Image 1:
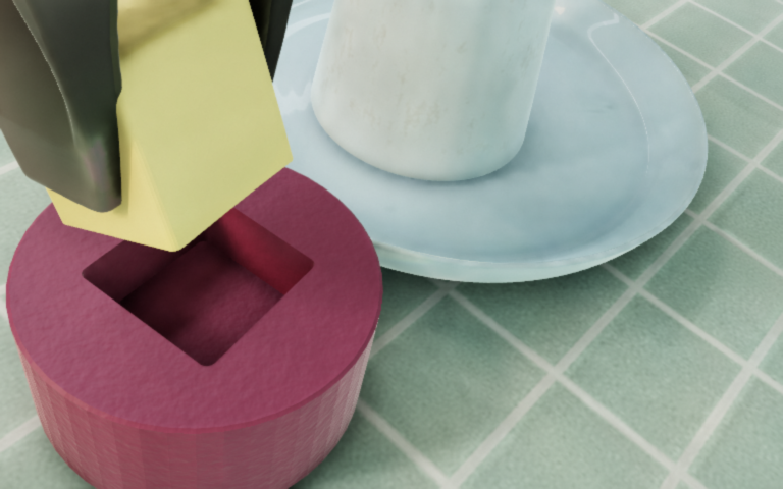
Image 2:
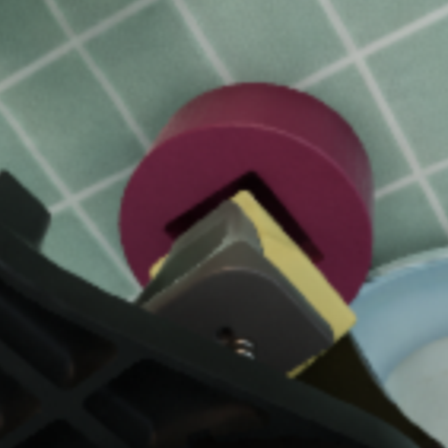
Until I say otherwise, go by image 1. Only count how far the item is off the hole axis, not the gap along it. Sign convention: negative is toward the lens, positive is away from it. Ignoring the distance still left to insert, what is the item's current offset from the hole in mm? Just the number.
1.3
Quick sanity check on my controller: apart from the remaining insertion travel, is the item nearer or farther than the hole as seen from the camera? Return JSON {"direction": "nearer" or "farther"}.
{"direction": "farther"}
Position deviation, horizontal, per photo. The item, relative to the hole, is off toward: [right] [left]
Left
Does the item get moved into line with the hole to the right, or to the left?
right
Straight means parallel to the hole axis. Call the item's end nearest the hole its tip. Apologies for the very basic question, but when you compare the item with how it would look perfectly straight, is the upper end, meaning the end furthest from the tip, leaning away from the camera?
Yes
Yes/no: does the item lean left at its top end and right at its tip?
yes
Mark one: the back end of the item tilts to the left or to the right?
left
